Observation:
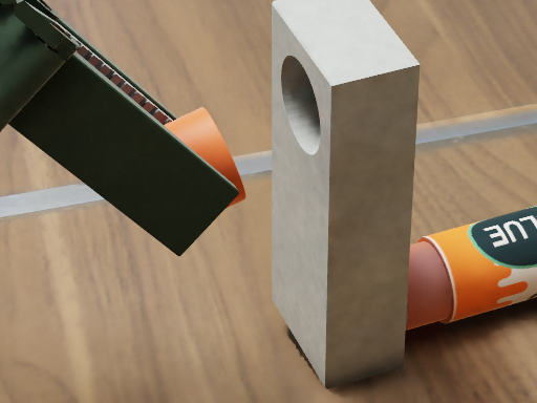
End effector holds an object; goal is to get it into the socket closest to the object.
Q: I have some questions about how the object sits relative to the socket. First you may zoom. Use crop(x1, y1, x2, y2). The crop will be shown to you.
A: crop(110, 0, 400, 290)
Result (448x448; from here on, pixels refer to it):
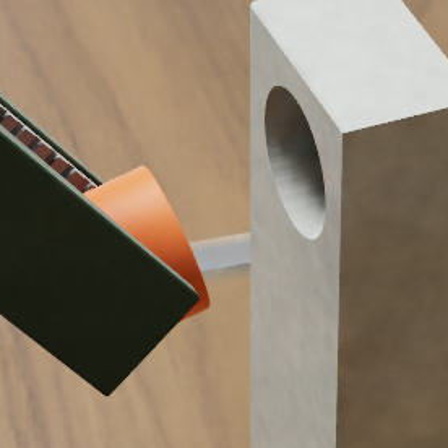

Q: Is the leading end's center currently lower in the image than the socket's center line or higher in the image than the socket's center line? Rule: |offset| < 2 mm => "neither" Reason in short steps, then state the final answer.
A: Leading end at (176, 236), socket at (294, 162)
Gap along the axis ≈ 26.1 mm
Pushed straight in, it lands at (314, 202)
Its miss has a component of 43.3 px toward the bottom of the picture
Scale that way ≈ 5.64 px/mm
Offset = 43.3 / 5.64 = 7.7 mm
=> Lower

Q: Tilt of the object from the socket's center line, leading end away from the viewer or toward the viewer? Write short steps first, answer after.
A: Leading end at (176, 236)
10 mm back along its center line: (124, 261)
If it were straight, that would be at (122, 250)
The difference has a component of 2.4 px away from the viewer
At about 1.48 px/mm, that's 2.4 / 1.48 = 1.6 mm
Its rear end leans asin(1.6 / 10) = 9° that way, so its leading end points toward the viewer
=> Toward

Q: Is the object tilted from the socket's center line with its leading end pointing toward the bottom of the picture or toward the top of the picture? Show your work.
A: Leading end at (176, 236)
10 mm back along its center line: (124, 261)
If it were straight, that would be at (122, 250)
The difference has a component of 11.0 px toward the bottom of the picture
At about 5.77 px/mm, that's 11.0 / 5.77 = 1.9 mm
Its rear end leans asin(1.9 / 10) = 11° that way, so its leading end points toward the top of the picture
=> Up

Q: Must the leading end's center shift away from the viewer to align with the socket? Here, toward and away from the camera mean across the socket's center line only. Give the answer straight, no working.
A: Yes

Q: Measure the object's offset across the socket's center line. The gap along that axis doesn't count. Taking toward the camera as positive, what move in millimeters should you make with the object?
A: -5.6 mm

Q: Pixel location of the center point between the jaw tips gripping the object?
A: (107, 288)

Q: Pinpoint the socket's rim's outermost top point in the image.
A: (275, 85)

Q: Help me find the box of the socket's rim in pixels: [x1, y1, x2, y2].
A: [264, 85, 325, 238]

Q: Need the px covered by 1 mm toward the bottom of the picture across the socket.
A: 5.6

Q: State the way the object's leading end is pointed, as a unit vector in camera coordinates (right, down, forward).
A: [0.90, -0.42, 0.12]

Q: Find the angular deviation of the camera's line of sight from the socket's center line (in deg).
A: 72
